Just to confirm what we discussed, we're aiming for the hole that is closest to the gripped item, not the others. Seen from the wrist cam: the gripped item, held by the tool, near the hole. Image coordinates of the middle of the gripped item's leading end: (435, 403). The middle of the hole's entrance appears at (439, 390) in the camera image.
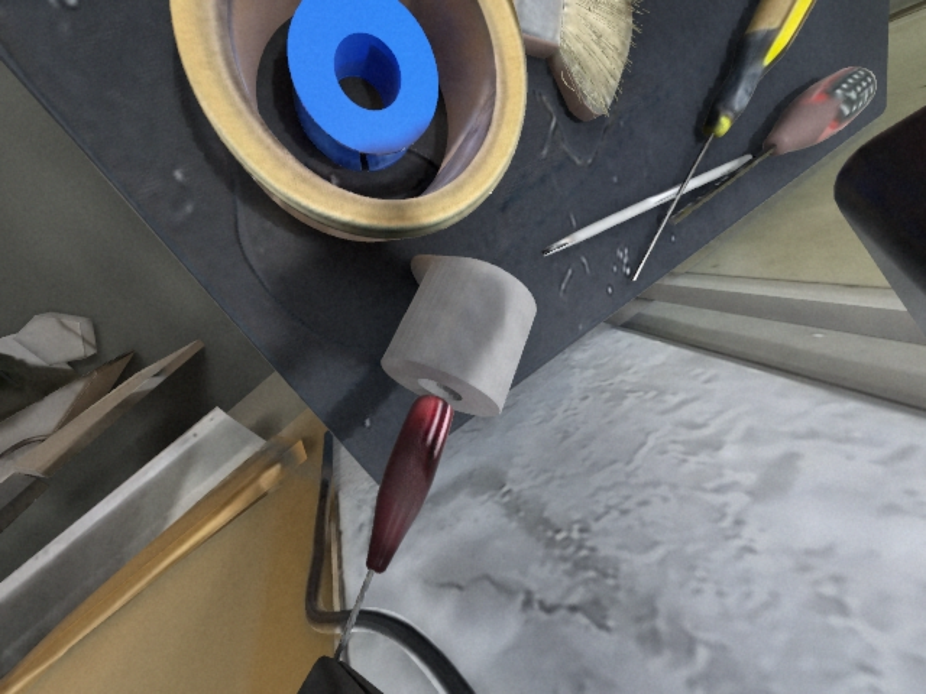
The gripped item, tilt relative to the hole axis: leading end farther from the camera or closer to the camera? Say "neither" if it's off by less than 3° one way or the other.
Farther
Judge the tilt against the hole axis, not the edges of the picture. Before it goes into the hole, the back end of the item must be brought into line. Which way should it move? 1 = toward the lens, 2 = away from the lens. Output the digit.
2
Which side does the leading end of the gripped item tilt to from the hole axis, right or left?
Left
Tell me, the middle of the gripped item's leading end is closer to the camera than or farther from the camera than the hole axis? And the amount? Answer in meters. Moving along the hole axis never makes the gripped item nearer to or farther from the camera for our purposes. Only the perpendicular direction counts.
Hard to tell from this view: somewhere between 0.0040 m closer and 0.0060 m farther. A closer look or another angle would help.
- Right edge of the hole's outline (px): (462, 399)
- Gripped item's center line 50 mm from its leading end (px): (385, 538)
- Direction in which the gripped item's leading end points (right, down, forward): [0.25, -0.70, 0.67]
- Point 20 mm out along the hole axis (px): (418, 438)
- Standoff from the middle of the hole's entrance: 0.0047 m
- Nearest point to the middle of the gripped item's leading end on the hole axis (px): (435, 401)
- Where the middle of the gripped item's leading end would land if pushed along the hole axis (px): (440, 392)
